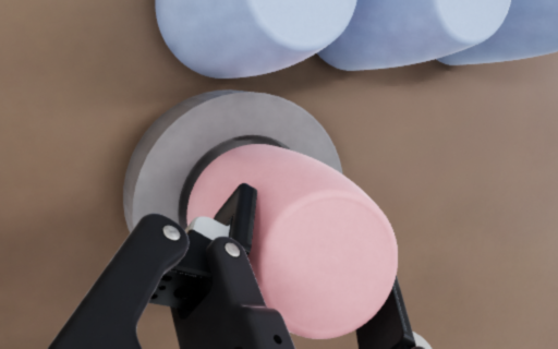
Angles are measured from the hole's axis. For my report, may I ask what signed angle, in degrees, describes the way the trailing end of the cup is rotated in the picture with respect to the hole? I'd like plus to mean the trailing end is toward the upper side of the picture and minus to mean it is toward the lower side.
+7°

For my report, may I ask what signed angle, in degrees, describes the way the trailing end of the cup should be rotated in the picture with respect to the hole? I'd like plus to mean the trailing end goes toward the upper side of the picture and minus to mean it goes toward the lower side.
-7°

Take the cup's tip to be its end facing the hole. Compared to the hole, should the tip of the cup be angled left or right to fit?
Left.

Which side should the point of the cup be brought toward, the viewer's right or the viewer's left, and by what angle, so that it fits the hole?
The viewer's left, 9°
